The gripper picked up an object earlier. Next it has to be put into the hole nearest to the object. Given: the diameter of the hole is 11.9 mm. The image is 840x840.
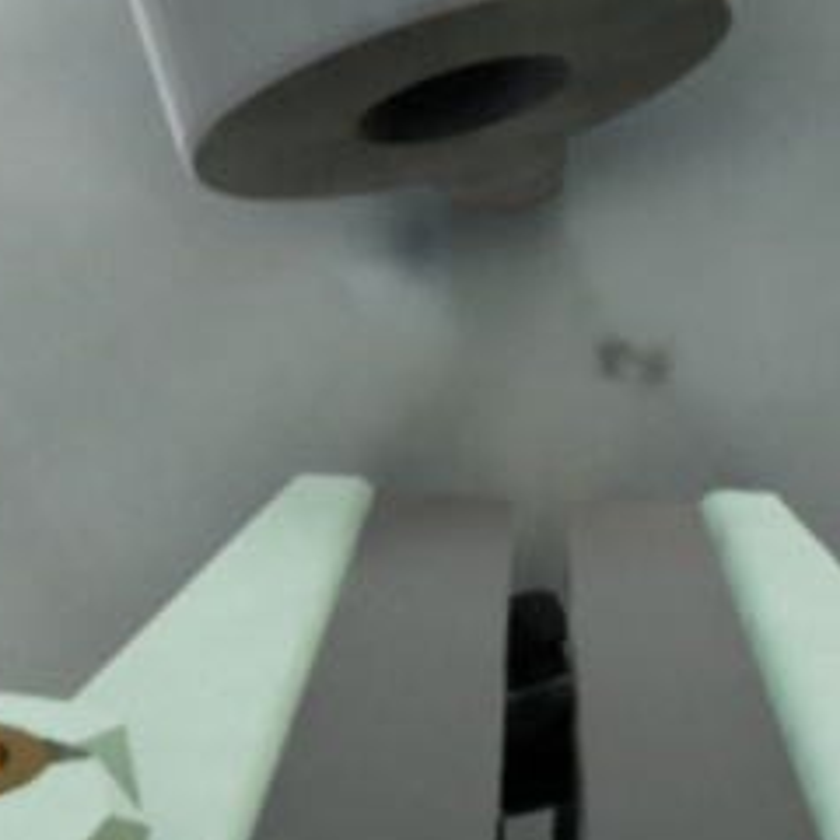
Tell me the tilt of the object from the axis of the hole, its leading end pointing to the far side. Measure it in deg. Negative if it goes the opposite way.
+2
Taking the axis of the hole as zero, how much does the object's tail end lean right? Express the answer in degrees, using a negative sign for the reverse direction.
+1
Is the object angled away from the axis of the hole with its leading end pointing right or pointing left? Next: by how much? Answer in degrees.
Left, 1°
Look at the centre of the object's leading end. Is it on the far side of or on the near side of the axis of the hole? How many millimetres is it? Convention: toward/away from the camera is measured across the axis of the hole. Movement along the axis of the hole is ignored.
Far side, 1.7 mm
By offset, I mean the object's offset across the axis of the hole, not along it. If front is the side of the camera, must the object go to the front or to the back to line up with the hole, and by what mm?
To the front, 1.7 mm.
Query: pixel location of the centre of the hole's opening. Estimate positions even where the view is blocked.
[465, 101]
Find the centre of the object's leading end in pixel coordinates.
[509, 597]
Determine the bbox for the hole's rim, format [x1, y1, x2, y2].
[354, 54, 575, 145]
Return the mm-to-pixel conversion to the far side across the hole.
5.4
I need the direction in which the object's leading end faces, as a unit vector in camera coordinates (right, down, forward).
[-0.30, -0.95, -0.09]
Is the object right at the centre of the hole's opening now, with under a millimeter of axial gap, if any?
No
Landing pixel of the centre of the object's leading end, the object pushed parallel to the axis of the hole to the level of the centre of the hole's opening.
[368, 139]
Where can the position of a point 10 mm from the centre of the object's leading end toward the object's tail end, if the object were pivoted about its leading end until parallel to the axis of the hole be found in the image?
[562, 771]
